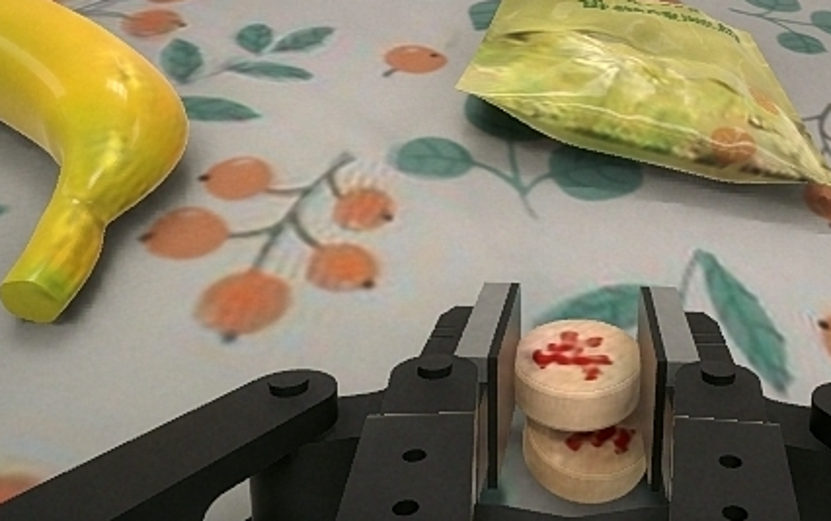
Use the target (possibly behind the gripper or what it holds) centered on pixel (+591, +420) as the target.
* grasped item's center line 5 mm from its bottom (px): [578, 371]
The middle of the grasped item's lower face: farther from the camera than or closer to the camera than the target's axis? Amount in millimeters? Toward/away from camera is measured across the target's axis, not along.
farther, 3.4 mm
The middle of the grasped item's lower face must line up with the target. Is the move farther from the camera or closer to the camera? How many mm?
closer, 3.4 mm
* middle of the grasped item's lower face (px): [577, 392]
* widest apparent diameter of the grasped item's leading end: 129 px
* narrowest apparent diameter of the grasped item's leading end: 80 px
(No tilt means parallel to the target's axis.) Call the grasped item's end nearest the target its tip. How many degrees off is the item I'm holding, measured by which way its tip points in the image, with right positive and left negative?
8°
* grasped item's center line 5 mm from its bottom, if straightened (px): [580, 374]
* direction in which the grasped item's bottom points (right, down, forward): [-0.03, 0.91, 0.41]
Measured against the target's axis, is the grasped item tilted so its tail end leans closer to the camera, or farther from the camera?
farther
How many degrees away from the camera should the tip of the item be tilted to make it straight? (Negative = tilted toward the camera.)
10°
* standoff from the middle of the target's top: 2.9 mm
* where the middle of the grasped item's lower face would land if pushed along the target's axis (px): [575, 403]
